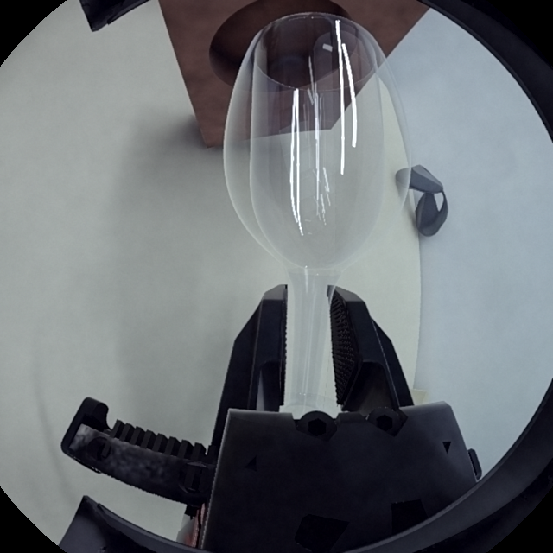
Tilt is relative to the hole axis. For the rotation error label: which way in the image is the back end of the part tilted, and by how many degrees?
Left, 15°

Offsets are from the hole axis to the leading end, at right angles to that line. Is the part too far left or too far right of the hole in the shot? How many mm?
Right, 11.1 mm

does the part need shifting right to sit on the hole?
no
